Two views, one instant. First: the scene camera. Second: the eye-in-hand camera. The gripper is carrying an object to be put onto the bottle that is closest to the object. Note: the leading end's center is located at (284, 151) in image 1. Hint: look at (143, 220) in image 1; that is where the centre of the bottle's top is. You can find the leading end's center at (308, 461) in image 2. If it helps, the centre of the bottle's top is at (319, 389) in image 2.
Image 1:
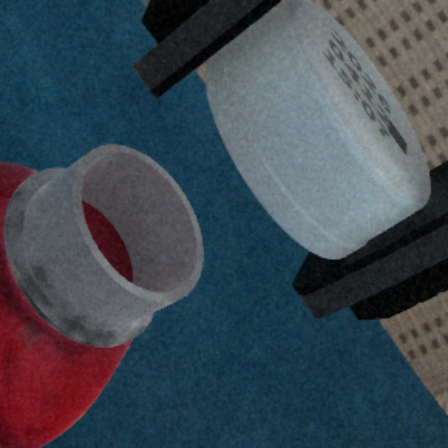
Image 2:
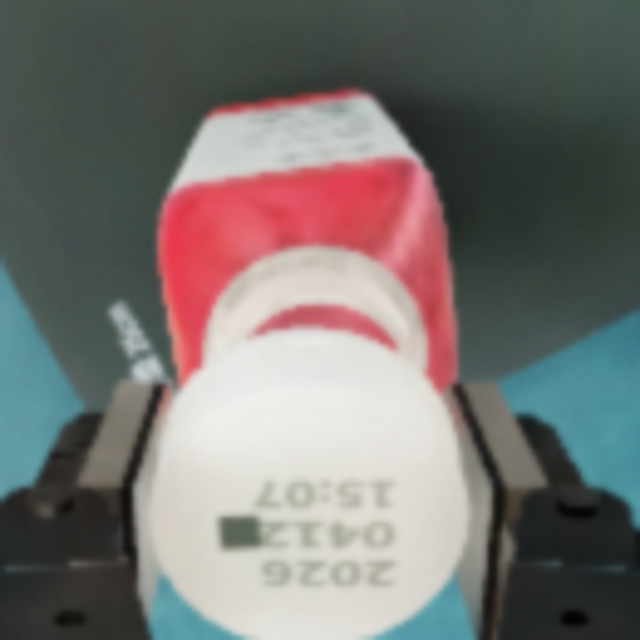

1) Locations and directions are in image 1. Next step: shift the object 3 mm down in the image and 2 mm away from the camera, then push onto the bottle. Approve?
Not yet. That move goes the wrong way. Tilt the object's back end 6.0° toward the camera, pivoting on its leading end. Shift the object 3 mm up in the image and 2 mm away from the camera. Then guide it straight on.
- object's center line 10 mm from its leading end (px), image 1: (332, 118)
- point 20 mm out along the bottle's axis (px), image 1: (218, 172)
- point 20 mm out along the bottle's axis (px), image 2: (323, 438)
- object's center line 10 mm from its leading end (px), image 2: (309, 501)
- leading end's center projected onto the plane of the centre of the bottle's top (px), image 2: (303, 373)
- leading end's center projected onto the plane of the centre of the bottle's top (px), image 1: (144, 237)
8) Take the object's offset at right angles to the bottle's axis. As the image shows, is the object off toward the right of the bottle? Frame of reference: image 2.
No
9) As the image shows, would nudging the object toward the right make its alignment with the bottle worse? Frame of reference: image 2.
No
